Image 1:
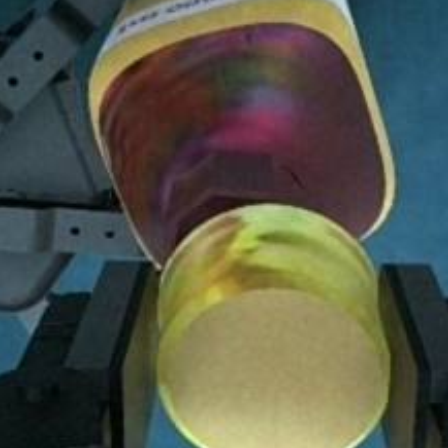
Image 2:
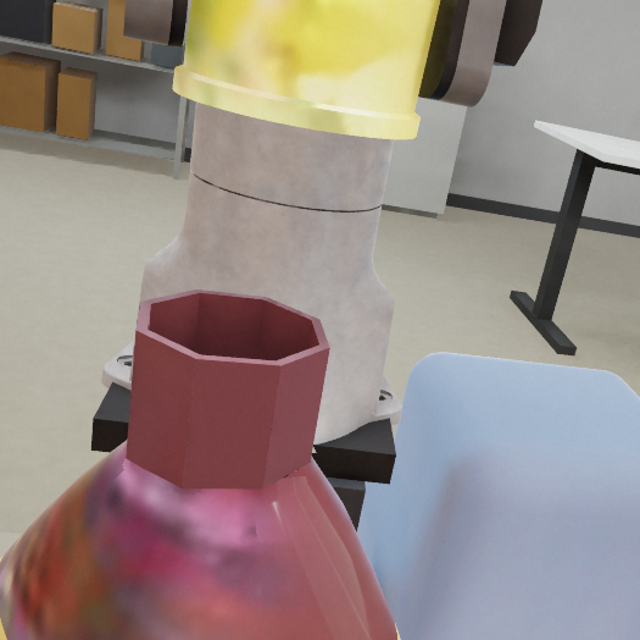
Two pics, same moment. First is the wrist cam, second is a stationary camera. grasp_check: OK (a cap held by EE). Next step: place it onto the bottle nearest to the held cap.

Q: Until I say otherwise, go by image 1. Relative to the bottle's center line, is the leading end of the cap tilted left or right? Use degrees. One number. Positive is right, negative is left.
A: -1
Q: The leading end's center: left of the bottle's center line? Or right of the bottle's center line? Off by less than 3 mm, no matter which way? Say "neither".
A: Right
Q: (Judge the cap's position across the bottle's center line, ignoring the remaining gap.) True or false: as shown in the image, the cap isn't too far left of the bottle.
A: True
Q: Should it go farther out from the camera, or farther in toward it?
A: Farther out from the camera, 6.6 mm.
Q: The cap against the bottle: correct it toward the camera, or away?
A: away
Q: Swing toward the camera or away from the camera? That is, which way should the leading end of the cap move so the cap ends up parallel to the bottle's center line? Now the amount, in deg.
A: Toward, 1 deg
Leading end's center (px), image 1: (269, 302)
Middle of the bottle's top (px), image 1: (235, 256)
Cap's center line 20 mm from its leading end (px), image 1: (271, 371)
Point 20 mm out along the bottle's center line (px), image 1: (231, 311)
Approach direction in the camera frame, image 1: [-0.02, -0.41, 0.91]
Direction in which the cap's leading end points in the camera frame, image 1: [-0.03, -0.40, 0.92]
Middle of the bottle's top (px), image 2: (234, 323)
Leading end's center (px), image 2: (298, 115)
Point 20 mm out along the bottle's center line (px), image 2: (252, 184)
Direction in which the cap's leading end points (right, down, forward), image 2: [-0.22, 0.91, 0.35]
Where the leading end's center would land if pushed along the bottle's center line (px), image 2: (269, 309)
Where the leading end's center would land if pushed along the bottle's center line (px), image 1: (269, 223)
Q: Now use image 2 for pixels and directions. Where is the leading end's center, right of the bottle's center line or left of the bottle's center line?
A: Right
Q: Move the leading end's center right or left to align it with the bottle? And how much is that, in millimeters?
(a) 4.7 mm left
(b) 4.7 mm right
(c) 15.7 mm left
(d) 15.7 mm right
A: a
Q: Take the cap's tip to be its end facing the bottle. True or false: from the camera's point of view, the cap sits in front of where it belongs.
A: False
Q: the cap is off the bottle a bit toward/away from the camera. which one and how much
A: away, 7.4 mm
